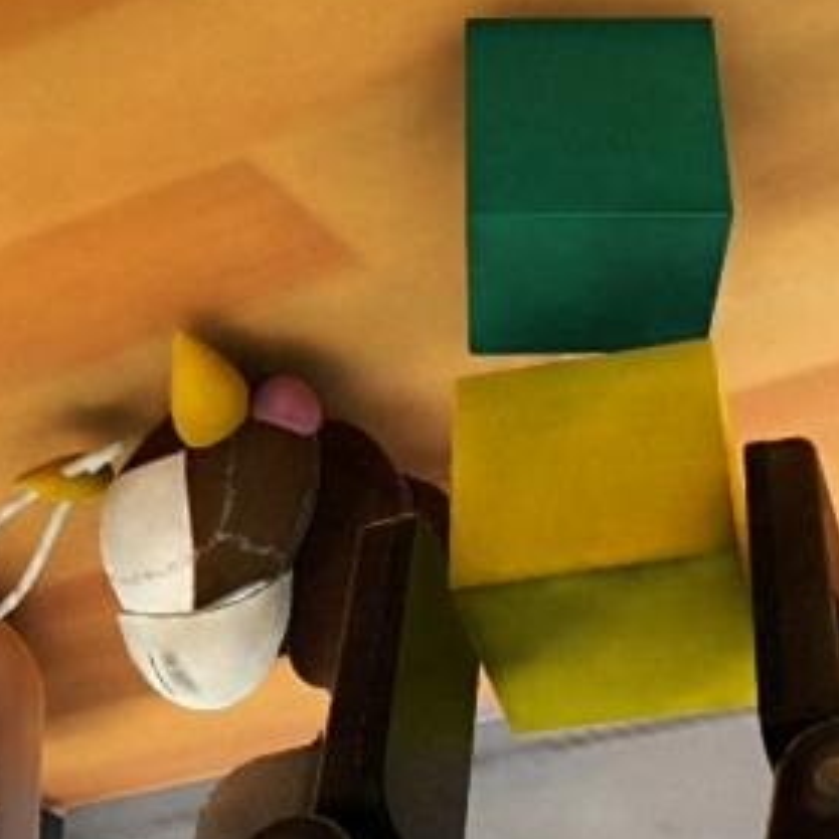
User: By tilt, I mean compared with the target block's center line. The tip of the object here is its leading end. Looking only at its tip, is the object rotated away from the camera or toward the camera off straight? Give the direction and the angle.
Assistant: Away from the camera, 12°

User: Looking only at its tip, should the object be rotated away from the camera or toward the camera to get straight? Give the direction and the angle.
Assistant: Toward the camera, 12°

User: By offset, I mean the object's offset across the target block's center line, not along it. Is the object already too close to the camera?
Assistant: No

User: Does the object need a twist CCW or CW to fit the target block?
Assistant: It needs a 13° twist CW.

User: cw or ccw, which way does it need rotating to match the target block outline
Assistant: cw

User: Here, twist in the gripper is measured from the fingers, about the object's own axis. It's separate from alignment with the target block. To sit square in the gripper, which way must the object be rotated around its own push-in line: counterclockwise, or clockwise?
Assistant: It must be rotated counterclockwise, by 5 degrees.

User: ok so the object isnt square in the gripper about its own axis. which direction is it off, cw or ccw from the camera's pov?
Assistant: cw

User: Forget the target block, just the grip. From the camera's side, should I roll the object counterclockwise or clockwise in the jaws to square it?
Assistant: counterclockwise
